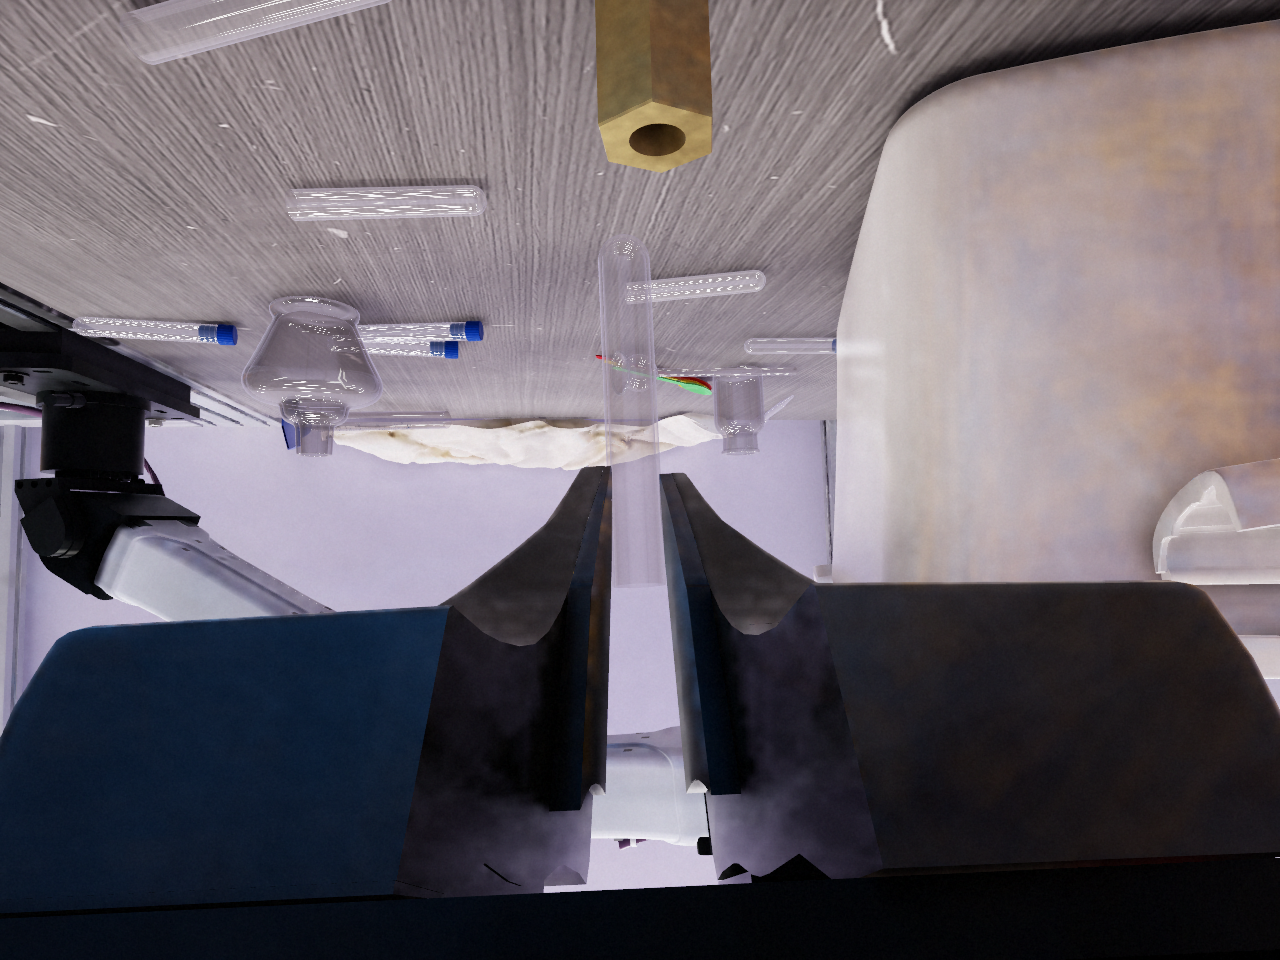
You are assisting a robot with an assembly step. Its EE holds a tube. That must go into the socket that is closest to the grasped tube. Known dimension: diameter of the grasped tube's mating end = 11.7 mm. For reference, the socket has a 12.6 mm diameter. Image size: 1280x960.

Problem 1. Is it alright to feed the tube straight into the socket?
Not yet. Shift the tube 0.8 cm right and 0.4 cm toward the camera. Then push it straight in.

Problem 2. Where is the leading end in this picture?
[622, 236]

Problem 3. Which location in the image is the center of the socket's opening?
[657, 140]

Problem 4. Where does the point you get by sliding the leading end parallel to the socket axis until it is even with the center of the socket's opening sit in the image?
[620, 151]
